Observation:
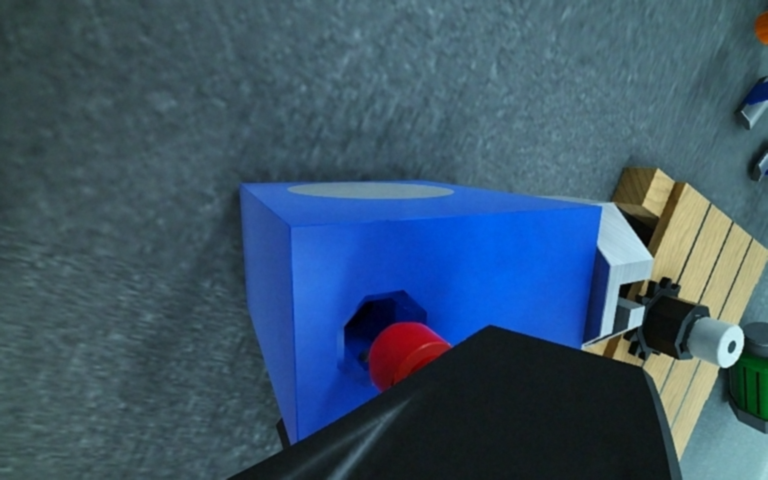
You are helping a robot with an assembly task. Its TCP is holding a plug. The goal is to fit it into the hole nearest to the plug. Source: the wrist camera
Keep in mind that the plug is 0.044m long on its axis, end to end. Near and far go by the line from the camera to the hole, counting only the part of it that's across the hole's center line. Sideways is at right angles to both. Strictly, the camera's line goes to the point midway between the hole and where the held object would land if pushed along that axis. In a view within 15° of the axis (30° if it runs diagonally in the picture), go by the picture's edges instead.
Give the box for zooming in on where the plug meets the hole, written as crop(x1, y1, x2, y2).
crop(320, 270, 480, 430)
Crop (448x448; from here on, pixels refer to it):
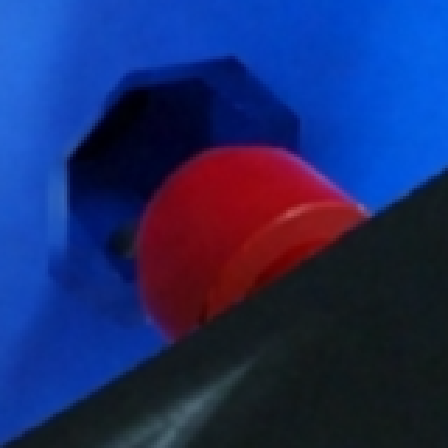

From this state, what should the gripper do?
Tilt the plug's rear end 6 degrees towards the camera, pivoting on its leading end. Then guide it straight in.

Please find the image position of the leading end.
[206, 218]

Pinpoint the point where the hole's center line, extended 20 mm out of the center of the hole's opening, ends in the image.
[314, 329]

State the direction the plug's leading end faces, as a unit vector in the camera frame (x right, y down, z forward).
[-0.49, -0.28, 0.83]

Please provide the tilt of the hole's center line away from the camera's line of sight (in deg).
37 degrees

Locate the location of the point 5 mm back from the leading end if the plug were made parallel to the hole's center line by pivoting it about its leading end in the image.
[238, 249]
